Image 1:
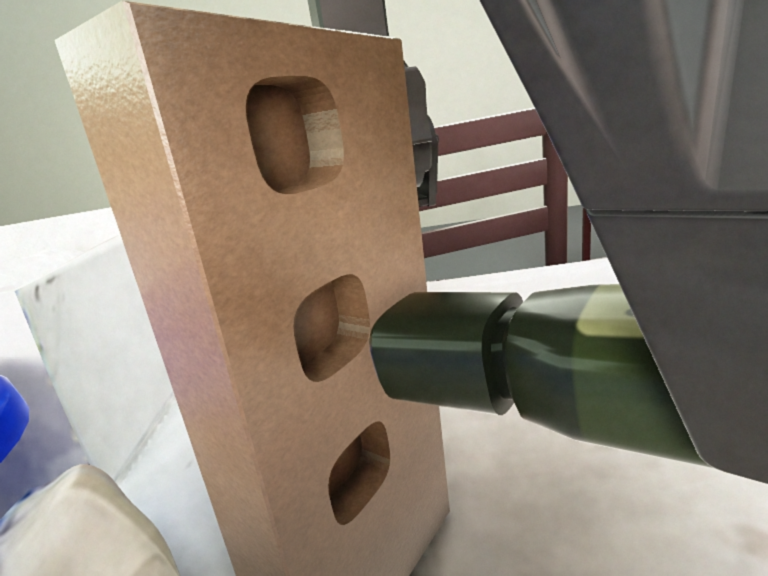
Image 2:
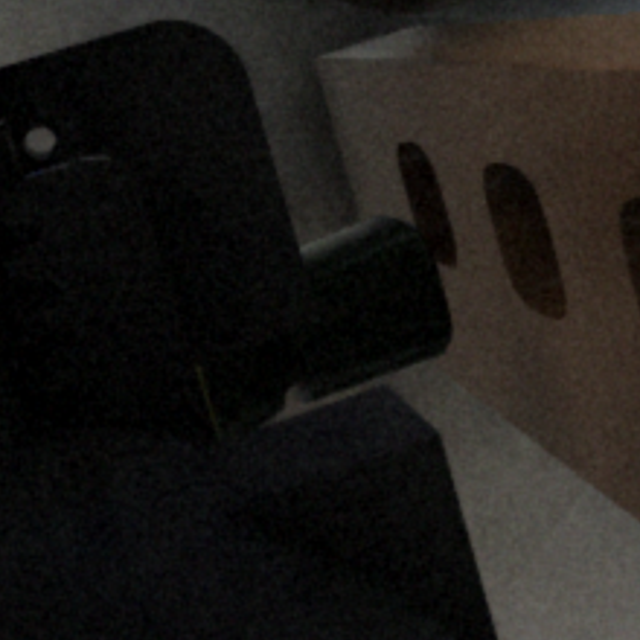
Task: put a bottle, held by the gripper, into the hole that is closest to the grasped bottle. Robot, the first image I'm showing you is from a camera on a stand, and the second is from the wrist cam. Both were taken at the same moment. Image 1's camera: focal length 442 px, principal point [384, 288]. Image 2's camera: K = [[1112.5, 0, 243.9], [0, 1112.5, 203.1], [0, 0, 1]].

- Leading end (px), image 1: [400, 342]
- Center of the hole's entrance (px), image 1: [335, 326]
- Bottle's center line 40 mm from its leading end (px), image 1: [599, 358]
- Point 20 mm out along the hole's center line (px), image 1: [406, 340]
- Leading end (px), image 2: [418, 281]
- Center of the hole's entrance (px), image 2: [523, 240]
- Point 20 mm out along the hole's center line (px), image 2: [407, 281]
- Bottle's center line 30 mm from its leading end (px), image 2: [245, 347]
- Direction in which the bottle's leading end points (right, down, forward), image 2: [0.91, -0.31, 0.26]
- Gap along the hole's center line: 17.8 mm
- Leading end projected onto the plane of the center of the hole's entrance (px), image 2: [520, 244]
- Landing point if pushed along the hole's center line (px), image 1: [339, 330]
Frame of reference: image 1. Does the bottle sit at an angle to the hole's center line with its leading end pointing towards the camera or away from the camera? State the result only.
Away
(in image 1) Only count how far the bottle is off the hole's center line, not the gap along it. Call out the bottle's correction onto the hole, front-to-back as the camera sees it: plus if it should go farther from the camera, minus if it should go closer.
-1.6 mm
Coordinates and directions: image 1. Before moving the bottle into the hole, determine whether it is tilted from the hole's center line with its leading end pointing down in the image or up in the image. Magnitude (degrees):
Down, 5 degrees
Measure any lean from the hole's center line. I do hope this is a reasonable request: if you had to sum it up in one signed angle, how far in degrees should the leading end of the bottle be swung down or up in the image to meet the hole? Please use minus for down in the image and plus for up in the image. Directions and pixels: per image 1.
+5°
